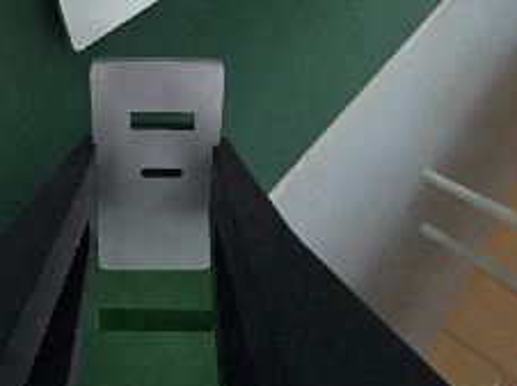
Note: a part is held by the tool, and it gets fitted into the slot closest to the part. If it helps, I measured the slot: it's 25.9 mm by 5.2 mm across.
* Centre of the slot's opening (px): (155,319)
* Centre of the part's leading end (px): (155,265)
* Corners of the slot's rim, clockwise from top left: (98,308), (213,309), (214,331), (94,330)
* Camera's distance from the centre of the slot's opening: 14.7 cm
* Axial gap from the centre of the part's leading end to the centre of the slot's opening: 18 mm
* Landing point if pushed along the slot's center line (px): (155,331)
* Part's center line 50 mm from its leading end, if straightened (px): (153,46)

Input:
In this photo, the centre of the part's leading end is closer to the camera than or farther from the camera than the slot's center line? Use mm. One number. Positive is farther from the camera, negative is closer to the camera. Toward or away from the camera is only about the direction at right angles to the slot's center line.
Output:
-3

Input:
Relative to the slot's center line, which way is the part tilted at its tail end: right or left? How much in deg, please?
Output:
Right, 1 deg

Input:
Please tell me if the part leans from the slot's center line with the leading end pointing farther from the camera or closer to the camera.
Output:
Farther

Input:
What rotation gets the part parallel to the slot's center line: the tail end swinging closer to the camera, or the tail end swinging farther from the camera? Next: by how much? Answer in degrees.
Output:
Farther, 7 deg

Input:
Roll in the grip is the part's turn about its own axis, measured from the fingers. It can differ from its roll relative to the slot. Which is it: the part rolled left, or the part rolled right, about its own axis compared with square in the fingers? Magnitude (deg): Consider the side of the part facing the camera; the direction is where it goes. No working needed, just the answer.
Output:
Right, 1 deg
